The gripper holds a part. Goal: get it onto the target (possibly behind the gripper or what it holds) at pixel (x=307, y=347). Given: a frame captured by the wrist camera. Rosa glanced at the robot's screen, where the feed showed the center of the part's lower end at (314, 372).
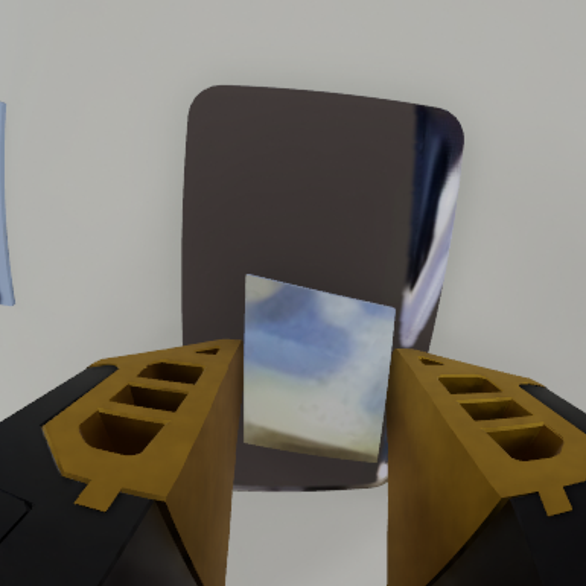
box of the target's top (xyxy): [176, 83, 473, 493]
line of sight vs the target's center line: 32 deg
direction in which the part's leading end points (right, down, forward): [0.00, 0.03, 1.00]
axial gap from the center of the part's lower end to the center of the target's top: 11 mm
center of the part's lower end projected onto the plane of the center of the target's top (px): (311, 349)
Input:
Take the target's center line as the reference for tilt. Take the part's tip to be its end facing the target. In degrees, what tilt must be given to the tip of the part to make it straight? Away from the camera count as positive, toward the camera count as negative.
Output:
-19°
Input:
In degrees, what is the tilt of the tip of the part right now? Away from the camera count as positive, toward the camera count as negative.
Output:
+19°
